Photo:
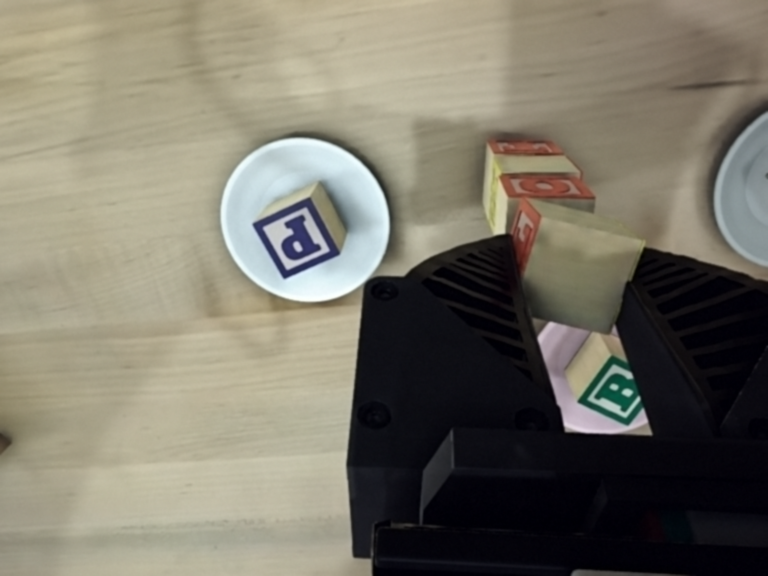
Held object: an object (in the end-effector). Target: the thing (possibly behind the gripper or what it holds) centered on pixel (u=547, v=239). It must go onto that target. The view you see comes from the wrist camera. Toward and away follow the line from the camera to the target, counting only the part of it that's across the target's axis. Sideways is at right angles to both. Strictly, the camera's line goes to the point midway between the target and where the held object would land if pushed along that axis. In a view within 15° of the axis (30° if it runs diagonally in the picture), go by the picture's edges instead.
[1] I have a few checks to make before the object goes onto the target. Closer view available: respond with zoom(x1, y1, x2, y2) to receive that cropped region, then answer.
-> zoom(460, 120, 640, 300)
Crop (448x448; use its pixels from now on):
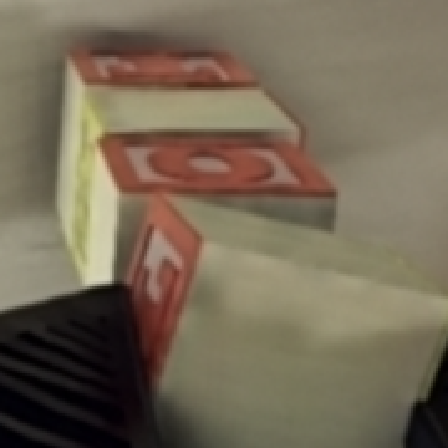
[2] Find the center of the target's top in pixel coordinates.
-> [216, 296]
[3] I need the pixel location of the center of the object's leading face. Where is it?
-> [233, 325]
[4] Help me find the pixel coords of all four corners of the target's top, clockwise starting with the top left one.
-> [117, 185], [340, 190], [311, 402], [100, 397]
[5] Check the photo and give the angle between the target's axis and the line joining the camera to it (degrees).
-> 21.6 deg
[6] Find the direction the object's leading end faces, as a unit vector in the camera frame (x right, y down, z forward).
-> [0.04, -0.31, 0.95]
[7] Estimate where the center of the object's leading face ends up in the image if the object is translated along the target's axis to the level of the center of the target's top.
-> [217, 296]
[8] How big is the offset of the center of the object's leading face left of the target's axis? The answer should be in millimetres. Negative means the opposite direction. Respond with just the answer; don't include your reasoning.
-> -0.1
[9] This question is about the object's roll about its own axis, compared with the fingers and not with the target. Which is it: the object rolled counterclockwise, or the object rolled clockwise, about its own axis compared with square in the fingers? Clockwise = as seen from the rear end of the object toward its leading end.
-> clockwise
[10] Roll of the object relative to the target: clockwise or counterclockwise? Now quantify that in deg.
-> clockwise, 12.7 deg
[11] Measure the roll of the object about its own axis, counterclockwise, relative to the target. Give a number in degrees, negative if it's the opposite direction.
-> -12.7
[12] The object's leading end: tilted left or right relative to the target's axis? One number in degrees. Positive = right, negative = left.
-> -3.3
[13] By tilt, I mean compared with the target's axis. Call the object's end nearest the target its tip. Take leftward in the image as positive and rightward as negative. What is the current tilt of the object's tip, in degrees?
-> 3.3°
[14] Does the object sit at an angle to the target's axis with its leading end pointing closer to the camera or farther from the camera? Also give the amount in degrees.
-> farther, 3.6 deg
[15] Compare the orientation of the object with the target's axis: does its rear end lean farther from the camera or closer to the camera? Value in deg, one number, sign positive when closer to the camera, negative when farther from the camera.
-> 3.6
